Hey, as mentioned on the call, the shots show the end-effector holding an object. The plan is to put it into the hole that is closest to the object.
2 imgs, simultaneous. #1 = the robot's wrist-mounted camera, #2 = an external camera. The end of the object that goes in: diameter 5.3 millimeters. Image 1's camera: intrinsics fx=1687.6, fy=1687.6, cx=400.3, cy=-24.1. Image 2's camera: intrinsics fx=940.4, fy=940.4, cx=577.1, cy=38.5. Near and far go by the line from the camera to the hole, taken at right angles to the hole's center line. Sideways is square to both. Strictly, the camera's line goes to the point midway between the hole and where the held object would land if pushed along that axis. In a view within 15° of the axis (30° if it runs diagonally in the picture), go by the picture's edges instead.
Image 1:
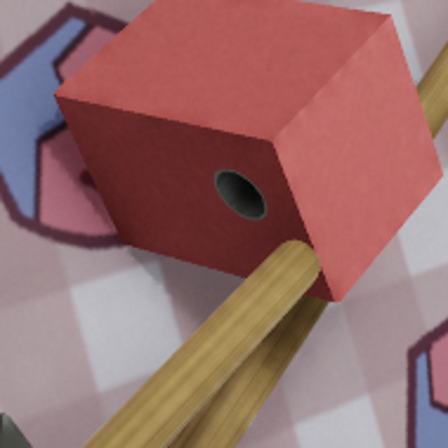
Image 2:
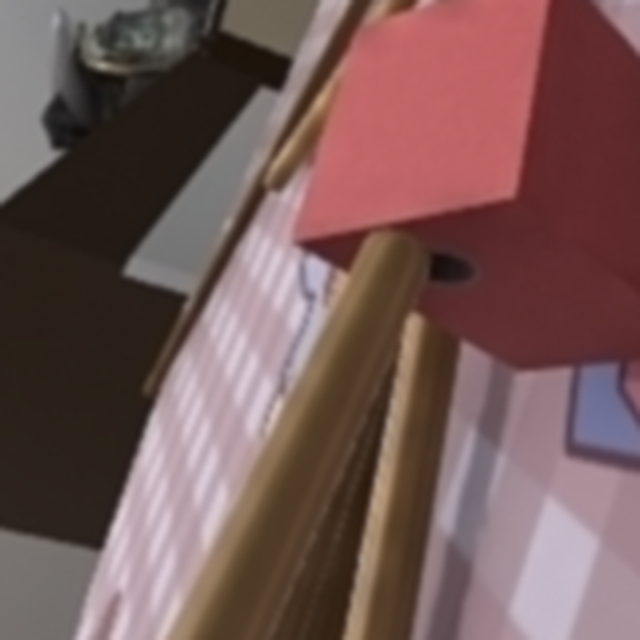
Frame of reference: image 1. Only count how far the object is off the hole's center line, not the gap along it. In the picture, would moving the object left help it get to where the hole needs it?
Yes

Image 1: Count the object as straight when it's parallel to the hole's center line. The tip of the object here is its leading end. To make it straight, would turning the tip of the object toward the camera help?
Yes
